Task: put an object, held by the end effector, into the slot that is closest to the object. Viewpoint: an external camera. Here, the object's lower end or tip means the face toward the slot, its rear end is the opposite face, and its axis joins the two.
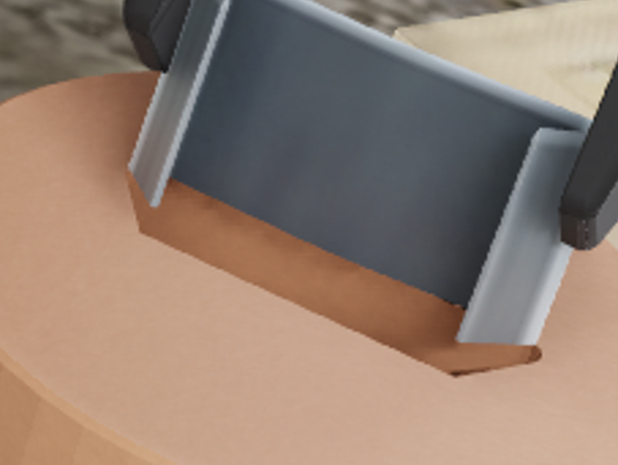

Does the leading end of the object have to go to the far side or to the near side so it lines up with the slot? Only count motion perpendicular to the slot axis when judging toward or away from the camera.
far side
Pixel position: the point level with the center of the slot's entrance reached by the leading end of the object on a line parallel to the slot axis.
(313, 285)
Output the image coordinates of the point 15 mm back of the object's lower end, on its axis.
(370, 129)
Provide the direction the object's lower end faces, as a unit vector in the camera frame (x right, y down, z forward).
[-0.35, 0.90, 0.25]
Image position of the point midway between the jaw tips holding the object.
(356, 139)
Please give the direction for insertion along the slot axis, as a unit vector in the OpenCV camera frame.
[-0.32, 0.84, 0.44]
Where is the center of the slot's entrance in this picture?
(319, 278)
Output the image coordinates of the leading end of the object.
(321, 260)
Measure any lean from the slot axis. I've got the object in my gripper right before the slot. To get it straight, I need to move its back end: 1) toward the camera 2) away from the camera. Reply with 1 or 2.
1
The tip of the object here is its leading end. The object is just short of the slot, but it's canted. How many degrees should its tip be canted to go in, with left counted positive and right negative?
-2°
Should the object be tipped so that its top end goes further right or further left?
left
